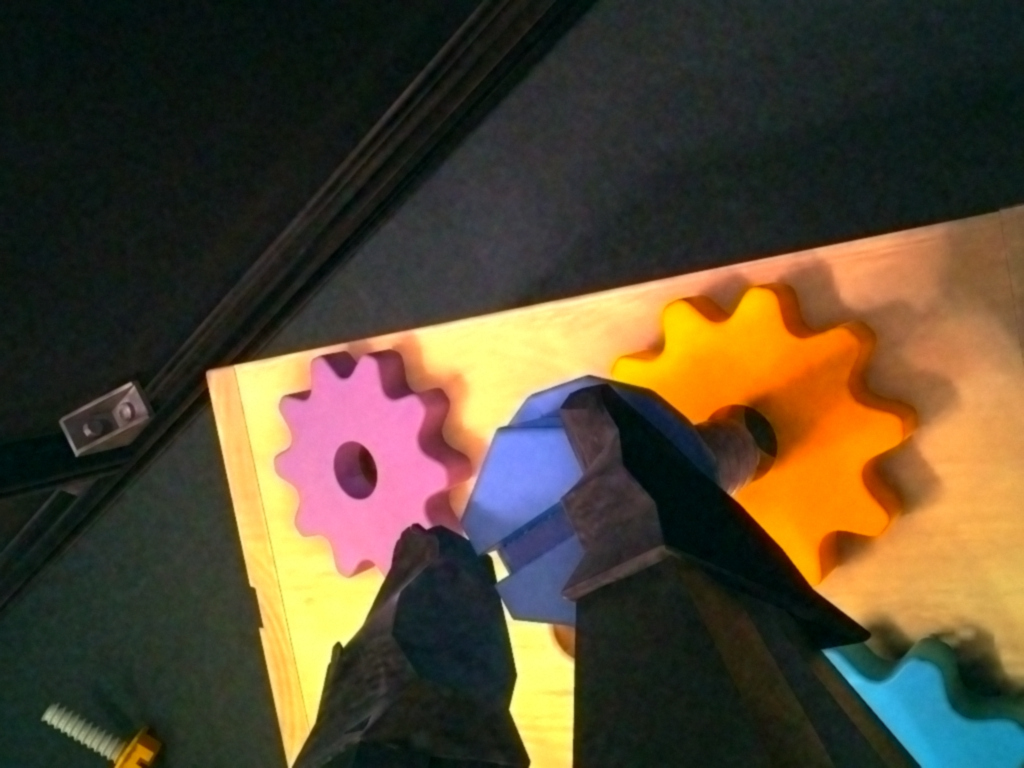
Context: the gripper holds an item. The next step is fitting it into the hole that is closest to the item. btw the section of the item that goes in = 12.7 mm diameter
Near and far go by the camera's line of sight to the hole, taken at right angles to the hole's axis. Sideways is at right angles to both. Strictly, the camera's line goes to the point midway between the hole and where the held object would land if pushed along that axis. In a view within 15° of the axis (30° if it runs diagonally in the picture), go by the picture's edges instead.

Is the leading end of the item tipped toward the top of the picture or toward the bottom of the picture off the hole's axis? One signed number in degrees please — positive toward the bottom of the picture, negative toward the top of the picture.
2

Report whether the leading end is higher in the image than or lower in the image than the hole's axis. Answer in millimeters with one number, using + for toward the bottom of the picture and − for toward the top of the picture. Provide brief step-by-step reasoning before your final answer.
Leading end at (729, 449), hole at (738, 443)
Gap along the axis ≈ 3.6 mm
Pushed straight in, it lands at (737, 444)
Its miss has a component of 0.6 px toward the bottom of the picture
Scale that way ≈ 5.92 px/mm
Offset = 0.6 / 5.92 = 0.1 mm
Answer: 0.1

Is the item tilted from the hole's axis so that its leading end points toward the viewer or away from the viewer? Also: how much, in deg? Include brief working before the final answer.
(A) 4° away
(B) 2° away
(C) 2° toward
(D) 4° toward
Leading end at (729, 449)
50 mm back along its center line: (587, 507)
If it were straight, that would be at (574, 531)
The difference has a component of 22.4 px toward the viewer
At about 6.41 px/mm, that's 22.4 / 6.41 = 3.5 mm
Its rear end leans asin(3.5 / 50) = 4° that way, so its leading end points away from the viewer
Answer: A

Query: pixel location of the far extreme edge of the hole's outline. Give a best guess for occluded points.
(707, 460)

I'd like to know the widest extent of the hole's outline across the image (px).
80 px

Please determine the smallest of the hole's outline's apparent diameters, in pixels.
71 px
